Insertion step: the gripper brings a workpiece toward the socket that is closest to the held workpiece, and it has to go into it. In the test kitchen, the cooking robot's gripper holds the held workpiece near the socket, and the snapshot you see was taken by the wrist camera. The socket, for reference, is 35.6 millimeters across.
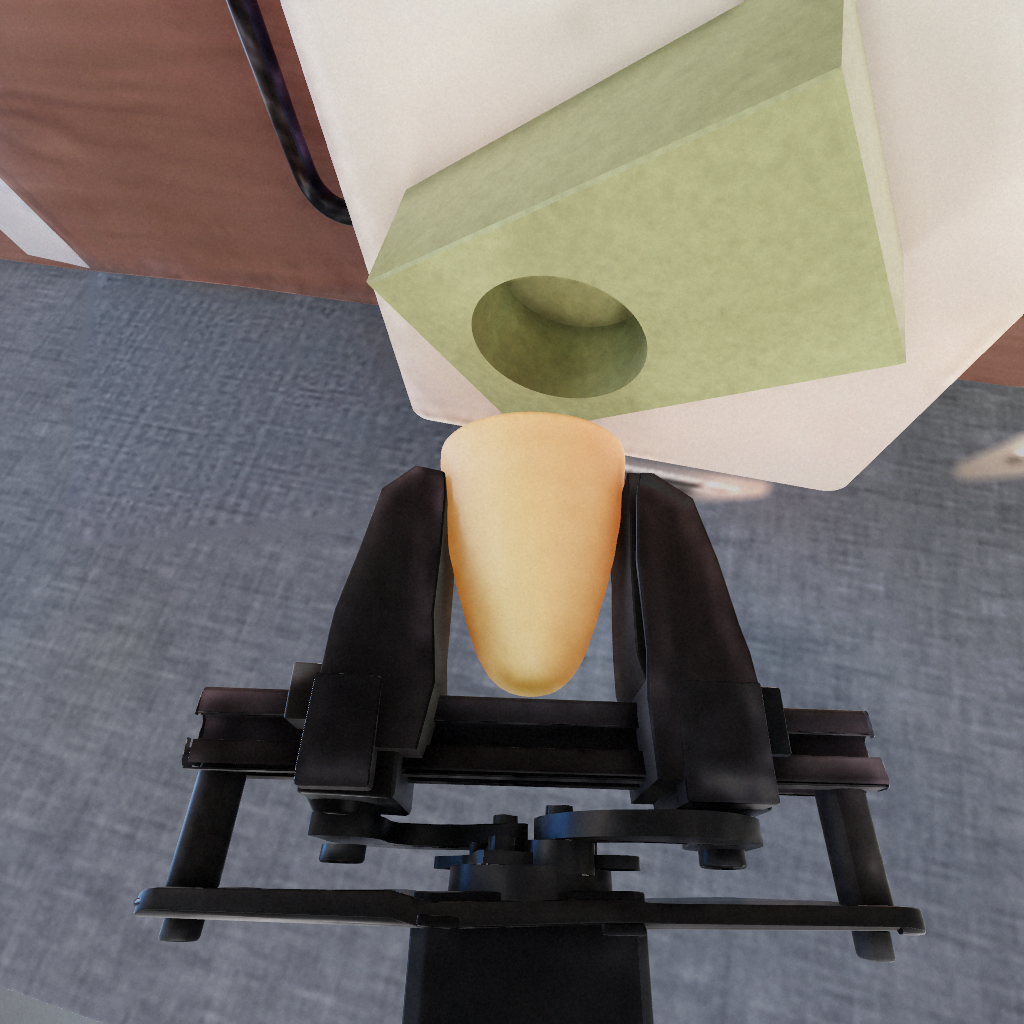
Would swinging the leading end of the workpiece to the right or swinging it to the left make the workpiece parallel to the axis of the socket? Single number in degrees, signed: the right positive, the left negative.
+12
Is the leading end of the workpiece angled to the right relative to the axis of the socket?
No
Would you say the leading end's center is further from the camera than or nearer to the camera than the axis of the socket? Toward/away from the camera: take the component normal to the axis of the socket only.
Further
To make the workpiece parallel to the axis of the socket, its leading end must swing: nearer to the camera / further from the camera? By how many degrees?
2 degrees further
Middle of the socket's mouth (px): (557, 344)
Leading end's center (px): (532, 455)
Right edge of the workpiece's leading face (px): (621, 460)
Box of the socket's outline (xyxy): [471, 275, 646, 398]
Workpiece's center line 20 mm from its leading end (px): (531, 555)
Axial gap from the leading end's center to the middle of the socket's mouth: 23.5 mm
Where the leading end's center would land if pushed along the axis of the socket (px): (557, 357)
